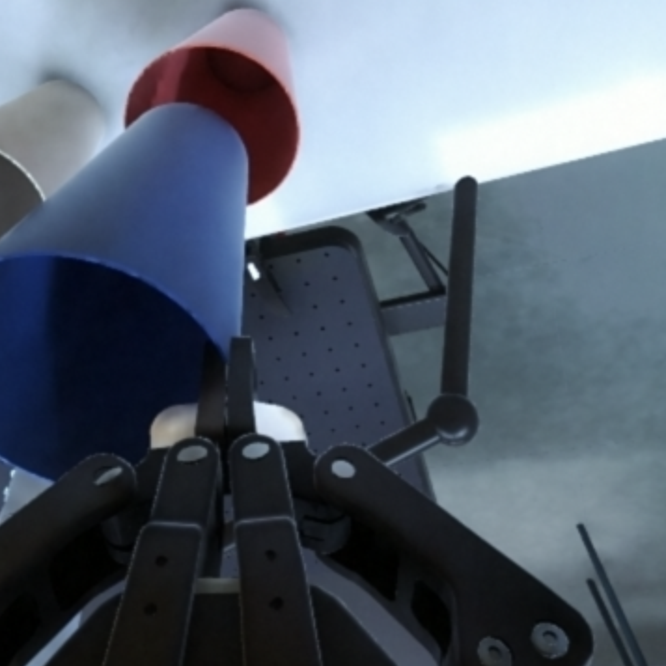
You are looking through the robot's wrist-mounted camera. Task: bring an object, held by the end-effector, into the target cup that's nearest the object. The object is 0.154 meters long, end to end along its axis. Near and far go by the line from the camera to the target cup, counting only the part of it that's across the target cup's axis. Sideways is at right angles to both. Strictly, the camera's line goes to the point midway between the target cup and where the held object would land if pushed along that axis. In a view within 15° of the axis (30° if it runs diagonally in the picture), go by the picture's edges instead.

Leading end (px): (186, 160)
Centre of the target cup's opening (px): (211, 133)

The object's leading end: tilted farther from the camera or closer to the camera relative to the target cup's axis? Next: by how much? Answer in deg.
0 degrees
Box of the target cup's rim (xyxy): [126, 45, 298, 209]
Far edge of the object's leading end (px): (164, 208)

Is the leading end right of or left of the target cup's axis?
Left

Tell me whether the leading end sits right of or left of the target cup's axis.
Left
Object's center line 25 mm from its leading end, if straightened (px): (175, 183)
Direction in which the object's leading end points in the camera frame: [0.12, -0.51, 0.85]

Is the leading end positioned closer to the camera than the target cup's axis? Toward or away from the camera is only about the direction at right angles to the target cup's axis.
No

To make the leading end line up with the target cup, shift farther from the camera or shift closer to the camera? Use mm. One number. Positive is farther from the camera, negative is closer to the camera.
-6.9
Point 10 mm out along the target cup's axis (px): (207, 140)
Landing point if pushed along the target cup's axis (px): (196, 140)
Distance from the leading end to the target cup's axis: 8.7 mm
